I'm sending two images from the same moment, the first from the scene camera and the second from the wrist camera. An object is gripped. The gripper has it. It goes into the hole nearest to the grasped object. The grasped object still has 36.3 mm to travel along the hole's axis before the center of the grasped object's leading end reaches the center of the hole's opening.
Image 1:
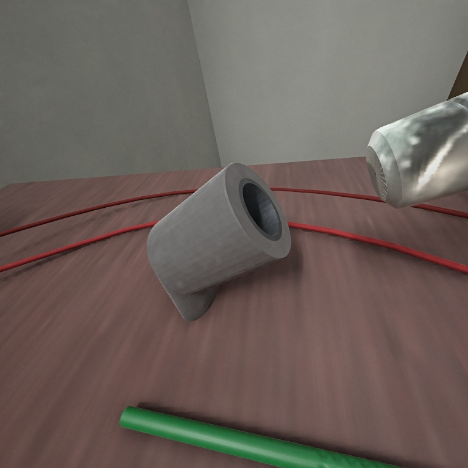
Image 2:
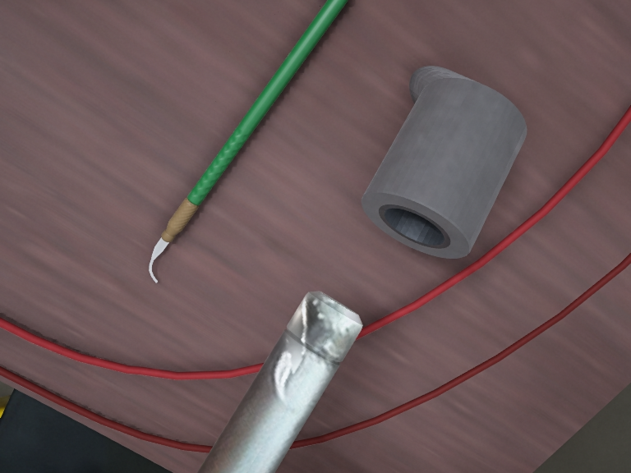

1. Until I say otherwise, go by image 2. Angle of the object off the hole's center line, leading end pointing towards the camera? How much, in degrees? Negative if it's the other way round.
+14
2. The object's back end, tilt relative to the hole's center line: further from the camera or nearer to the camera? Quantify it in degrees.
Further, 14 degrees
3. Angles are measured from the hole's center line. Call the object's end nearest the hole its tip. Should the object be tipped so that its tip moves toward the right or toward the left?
Its tip should move toward the left.
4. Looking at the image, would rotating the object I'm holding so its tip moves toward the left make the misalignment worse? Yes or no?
No
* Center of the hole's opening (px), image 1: [262, 208]
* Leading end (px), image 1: [375, 173]
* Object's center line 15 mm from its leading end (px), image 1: [447, 149]
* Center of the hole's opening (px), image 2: [413, 227]
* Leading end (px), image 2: [339, 303]
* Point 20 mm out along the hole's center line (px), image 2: [388, 276]
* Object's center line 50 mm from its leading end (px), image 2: [259, 433]
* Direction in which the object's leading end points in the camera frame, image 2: [0.52, -0.85, 0.03]
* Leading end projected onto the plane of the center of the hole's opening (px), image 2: [388, 212]
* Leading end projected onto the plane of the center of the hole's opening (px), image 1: [265, 230]
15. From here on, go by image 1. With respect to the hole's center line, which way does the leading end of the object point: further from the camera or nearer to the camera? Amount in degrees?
Nearer, 9 degrees
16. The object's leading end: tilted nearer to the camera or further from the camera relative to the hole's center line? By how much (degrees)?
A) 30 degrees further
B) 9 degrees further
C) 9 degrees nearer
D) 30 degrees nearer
C
